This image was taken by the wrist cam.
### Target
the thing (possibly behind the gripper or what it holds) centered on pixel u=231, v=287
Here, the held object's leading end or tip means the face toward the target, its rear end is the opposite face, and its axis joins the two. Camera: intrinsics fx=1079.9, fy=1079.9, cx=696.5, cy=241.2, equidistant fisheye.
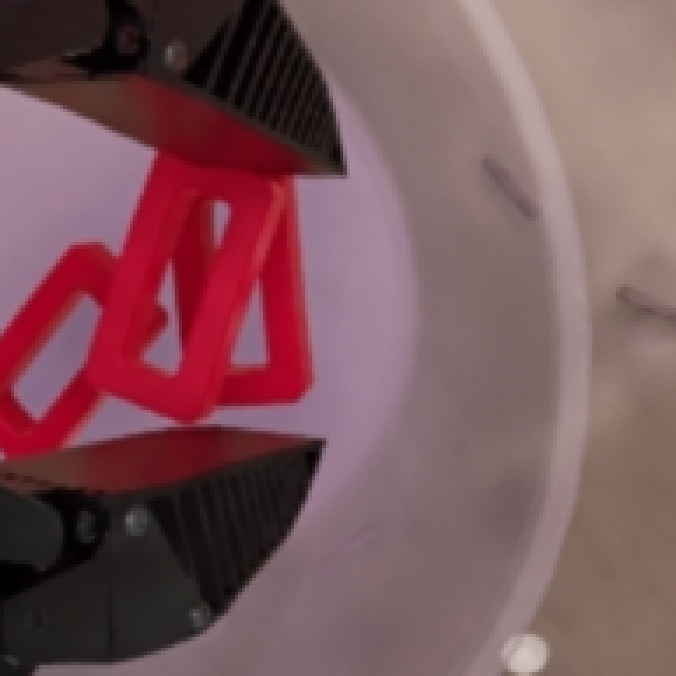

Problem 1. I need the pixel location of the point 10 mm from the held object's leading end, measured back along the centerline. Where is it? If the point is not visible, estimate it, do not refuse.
(175, 283)
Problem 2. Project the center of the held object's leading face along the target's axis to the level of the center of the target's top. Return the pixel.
(197, 283)
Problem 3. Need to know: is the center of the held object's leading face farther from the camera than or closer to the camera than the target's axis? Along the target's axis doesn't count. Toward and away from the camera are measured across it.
Farther
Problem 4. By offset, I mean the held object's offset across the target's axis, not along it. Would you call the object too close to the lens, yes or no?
No
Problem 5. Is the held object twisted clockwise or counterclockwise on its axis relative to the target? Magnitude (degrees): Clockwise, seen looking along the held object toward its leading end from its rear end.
24 degrees clockwise
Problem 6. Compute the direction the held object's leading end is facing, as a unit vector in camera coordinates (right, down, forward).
[-0.17, 0.08, 0.98]
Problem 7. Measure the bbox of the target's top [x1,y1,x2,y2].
[161, 157, 306, 411]
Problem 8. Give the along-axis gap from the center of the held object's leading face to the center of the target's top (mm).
3.6
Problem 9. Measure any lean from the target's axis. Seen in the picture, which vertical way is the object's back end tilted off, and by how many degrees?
Up, 8°
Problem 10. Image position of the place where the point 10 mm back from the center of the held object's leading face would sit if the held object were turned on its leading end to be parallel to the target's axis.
(174, 291)
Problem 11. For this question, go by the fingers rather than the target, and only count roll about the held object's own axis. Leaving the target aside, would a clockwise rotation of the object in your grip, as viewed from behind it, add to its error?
Yes
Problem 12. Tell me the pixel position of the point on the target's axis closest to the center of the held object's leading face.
(226, 289)
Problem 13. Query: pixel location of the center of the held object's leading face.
(191, 285)
